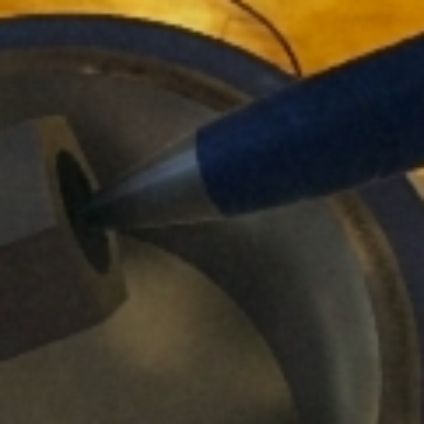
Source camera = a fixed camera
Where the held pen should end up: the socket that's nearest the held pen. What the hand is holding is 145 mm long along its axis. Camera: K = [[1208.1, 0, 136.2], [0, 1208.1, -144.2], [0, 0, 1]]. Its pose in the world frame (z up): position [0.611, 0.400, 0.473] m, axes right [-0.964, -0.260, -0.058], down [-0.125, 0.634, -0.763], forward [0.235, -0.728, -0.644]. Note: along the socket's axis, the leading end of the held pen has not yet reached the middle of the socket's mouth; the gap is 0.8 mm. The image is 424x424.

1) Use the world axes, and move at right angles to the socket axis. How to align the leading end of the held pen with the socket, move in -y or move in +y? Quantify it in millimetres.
-y, 1.5 mm
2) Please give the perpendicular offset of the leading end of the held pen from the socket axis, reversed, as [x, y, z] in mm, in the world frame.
[0.3, -1.5, -1.2]
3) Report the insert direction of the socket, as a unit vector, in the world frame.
[0.86, 0.41, -0.30]
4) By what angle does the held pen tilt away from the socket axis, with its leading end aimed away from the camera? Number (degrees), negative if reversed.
+14.0
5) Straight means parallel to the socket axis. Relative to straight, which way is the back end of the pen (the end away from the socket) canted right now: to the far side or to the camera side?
Camera side
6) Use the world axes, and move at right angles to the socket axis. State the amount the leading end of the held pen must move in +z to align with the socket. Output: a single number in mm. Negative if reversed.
-1.2
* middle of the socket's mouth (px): (83, 211)
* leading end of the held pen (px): (88, 214)
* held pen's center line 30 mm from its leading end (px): (379, 115)
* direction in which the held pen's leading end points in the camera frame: [-0.86, 0.39, 0.34]
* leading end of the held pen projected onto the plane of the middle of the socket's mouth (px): (81, 217)
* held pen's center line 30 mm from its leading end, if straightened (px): (383, 100)
